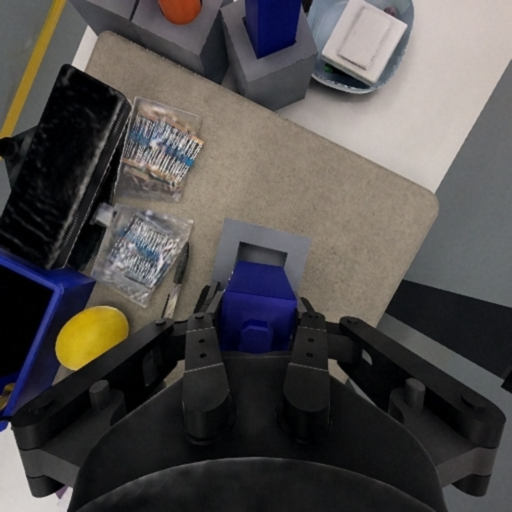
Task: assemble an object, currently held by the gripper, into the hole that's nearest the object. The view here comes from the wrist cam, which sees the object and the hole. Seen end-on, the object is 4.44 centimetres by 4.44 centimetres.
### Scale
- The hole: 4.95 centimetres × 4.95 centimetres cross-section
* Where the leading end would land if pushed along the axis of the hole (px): [257, 283]
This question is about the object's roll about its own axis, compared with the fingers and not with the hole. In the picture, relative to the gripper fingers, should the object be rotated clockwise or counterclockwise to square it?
It should be rotated counterclockwise.
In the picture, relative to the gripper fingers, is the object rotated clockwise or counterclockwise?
It's rotated clockwise.
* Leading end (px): [257, 284]
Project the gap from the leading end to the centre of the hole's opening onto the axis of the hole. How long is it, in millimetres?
Unclear when looking along the axis: probably 0 to 21 mm. A side view would help.
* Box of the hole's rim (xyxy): [228, 240, 288, 300]
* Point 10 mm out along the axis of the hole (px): [257, 272]
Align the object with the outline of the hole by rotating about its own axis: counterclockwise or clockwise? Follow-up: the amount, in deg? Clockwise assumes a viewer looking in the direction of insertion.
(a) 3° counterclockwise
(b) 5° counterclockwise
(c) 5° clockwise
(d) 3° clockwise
c
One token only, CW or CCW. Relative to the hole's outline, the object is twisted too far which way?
CCW
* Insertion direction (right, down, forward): [0.02, -0.07, 1.00]
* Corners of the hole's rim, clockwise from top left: [239, 240], [288, 252], [276, 300], [228, 288]
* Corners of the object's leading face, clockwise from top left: [237, 259], [283, 266], [275, 308], [232, 302]
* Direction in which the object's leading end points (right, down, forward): [0.02, -0.21, 0.98]
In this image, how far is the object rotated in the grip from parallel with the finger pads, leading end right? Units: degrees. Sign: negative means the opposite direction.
+1
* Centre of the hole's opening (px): [257, 270]
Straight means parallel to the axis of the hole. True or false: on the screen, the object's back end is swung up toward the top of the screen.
False
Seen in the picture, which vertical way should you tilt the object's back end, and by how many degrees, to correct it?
Up, 8°
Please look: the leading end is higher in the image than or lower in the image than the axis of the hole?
Lower
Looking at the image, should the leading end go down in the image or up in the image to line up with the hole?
Up
